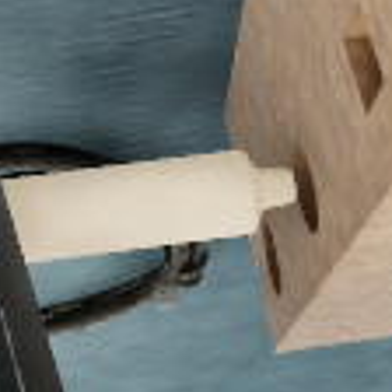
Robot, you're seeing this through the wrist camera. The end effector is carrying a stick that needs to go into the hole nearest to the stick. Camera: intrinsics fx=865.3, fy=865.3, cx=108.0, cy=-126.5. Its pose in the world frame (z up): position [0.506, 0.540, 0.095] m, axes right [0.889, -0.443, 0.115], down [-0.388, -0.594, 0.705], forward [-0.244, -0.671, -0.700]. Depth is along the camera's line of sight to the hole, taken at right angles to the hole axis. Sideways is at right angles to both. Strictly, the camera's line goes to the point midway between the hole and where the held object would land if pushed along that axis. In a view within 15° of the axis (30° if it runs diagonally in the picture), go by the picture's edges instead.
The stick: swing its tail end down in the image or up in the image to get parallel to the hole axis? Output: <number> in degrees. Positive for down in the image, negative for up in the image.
1
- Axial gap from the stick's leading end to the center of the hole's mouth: 1.8 mm
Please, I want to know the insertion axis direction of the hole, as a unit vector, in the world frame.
[0.92, -0.39, 0.00]
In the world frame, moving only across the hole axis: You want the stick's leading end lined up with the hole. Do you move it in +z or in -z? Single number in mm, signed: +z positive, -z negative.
-0.3
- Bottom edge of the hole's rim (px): [314, 234]
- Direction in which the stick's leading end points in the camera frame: [0.99, -0.11, 0.04]
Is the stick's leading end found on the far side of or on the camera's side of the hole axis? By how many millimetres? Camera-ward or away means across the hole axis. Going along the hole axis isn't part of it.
Hard to tell from this view: somewhere between 7.0 mm to the camera's side and 4.0 mm to the far side. I'd look again from closer, or from another side.
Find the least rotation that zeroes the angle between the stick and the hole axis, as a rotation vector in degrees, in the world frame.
[0, 0, 1]
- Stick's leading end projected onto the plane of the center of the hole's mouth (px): [306, 183]
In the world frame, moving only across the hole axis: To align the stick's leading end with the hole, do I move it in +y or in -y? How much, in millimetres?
-y, 1.5 mm
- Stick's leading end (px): [293, 185]
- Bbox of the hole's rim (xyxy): [292, 139, 318, 234]
